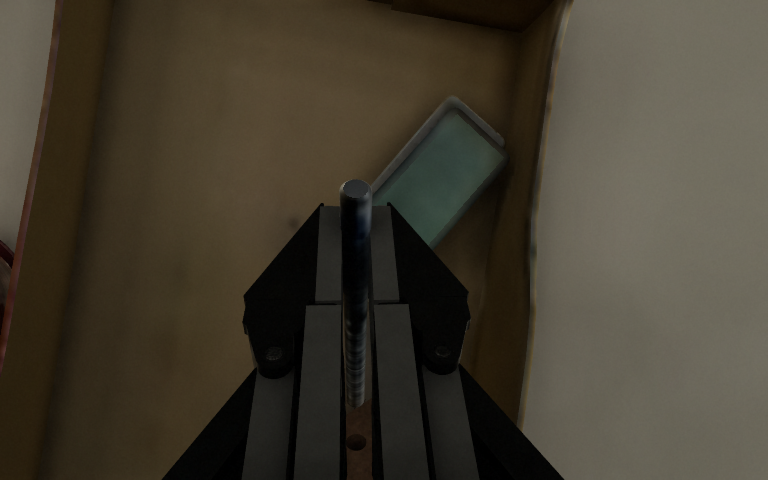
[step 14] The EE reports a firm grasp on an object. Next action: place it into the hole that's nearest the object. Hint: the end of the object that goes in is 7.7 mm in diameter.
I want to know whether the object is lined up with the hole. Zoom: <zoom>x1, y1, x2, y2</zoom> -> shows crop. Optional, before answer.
<zoom>300, 300, 470, 470</zoom>
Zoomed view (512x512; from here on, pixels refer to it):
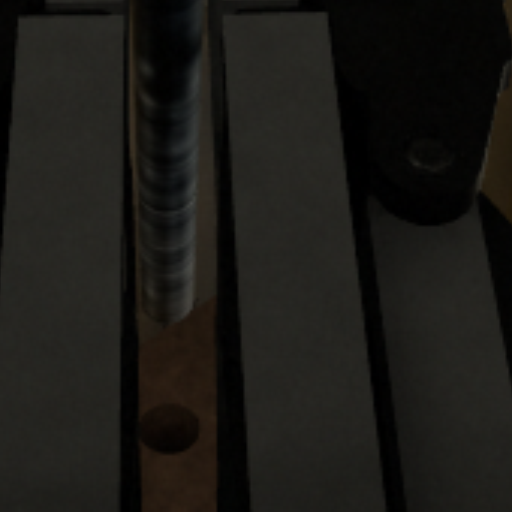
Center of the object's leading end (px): (167, 300)
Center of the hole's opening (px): (169, 428)
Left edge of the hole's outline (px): (138, 428)
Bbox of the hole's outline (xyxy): [138, 403, 199, 453]
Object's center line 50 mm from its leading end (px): (167, 142)
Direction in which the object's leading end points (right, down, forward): [-0.04, 0.60, 0.80]
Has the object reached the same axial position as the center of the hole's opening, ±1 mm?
No
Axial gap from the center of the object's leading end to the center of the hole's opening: 0.013 m
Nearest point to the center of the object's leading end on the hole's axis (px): (169, 363)
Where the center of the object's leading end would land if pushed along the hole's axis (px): (166, 364)
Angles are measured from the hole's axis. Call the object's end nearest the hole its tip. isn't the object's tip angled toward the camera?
no
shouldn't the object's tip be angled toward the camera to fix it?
yes
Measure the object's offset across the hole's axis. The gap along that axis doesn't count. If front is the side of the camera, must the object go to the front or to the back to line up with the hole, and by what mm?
To the front, 12 mm.
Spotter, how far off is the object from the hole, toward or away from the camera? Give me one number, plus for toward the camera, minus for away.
-12 mm
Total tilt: 21°
